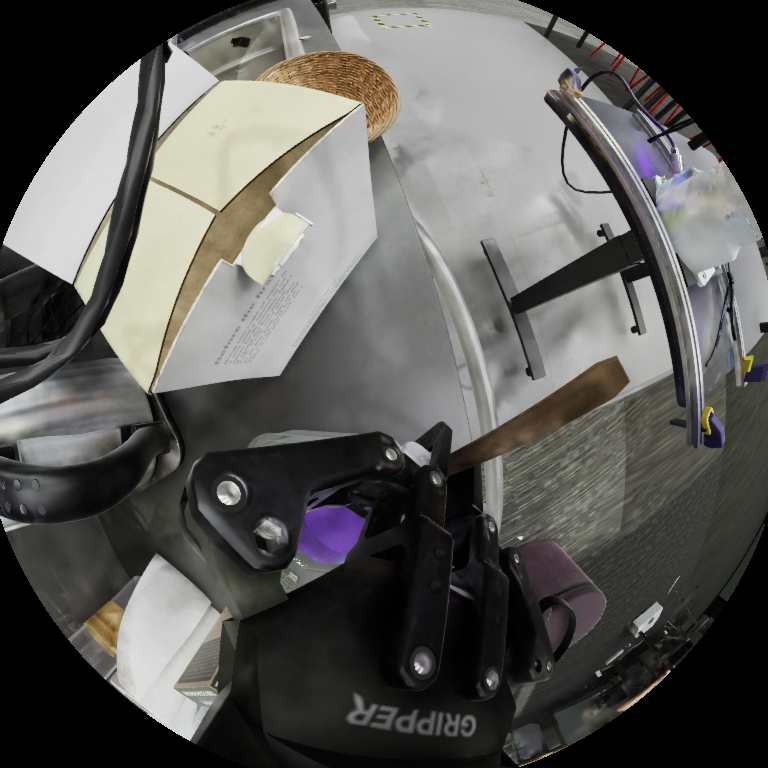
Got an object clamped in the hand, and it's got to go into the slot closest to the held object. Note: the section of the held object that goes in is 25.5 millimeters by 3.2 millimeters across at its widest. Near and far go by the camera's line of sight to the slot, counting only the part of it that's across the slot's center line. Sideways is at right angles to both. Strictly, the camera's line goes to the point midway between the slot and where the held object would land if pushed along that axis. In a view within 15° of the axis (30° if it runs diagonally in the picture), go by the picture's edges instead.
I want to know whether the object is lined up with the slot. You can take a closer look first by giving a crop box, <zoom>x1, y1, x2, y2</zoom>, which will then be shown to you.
<zoom>300, 450, 400, 550</zoom>
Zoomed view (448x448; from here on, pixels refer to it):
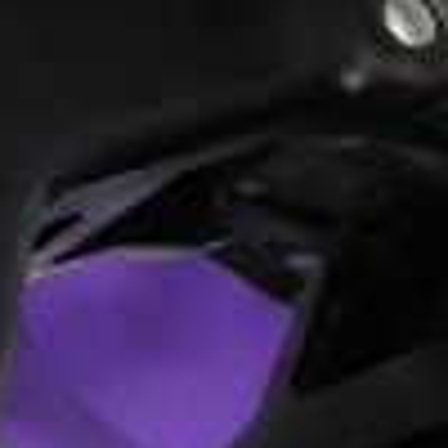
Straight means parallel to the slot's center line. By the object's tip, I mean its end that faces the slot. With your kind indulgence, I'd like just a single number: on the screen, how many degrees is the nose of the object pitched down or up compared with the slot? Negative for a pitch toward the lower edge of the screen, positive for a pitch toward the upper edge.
+11°
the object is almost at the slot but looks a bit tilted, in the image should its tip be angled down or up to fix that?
its tip should be angled down.
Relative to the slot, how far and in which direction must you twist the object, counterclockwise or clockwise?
Twist it 10° counterclockwise.
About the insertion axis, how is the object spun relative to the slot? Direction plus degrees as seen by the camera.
CW 10°
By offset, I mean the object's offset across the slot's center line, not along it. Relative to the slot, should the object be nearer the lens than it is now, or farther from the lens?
Nearer
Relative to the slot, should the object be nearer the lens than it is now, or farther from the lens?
Nearer
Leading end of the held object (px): (256, 231)
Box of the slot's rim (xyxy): [136, 178, 313, 313]
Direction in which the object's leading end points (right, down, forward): [-0.59, 0.50, 0.64]
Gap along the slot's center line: 2.7 mm
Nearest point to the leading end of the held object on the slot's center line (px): (233, 240)
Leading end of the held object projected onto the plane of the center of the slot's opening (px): (248, 237)
